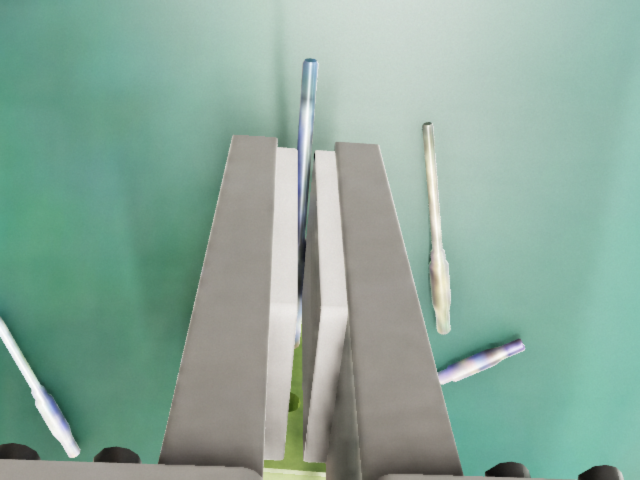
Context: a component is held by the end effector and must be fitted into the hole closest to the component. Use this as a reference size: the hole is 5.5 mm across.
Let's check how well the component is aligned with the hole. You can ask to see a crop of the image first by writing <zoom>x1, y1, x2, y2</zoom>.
<zoom>130, 160, 420, 450</zoom>
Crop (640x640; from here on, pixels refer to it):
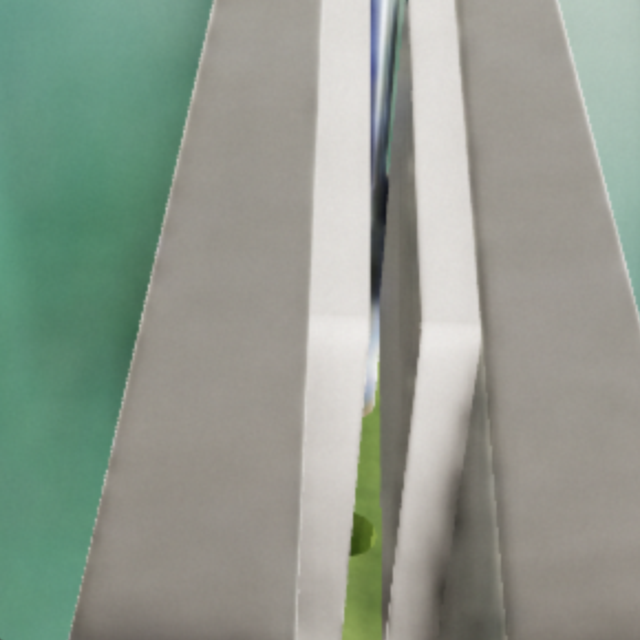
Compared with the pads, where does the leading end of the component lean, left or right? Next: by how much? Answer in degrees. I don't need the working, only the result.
0 deg
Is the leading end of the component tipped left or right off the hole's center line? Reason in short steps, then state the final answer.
Leading end at (354, 408)
30 mm back along its center line: (377, 75)
If it were straight, that would be at (408, 70)
The difference has a component of 28.8 px left
At about 14.26 px/mm, that's 28.8 / 14.26 = 2.0 mm
Its rear end leans asin(2.0 / 30) = 4° that way, so its leading end points right
=> Right
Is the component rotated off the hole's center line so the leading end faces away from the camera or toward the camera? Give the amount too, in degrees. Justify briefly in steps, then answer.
If it were straight, the component would be seen about 53° from end-on
It's seen about 50° from end-on
Its rear end leans 53 - 50 = 3° toward the camera, so its leading end points away from the camera
=> 3 deg away
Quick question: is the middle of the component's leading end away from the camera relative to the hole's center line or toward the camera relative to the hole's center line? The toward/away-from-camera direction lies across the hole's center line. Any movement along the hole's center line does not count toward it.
Away
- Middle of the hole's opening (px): (343, 533)
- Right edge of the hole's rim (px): (376, 538)
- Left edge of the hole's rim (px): (310, 527)
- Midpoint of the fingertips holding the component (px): (375, 134)
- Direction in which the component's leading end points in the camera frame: [-0.08, 0.85, 0.52]
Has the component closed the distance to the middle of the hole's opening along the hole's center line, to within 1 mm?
No
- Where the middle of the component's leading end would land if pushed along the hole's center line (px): (337, 516)
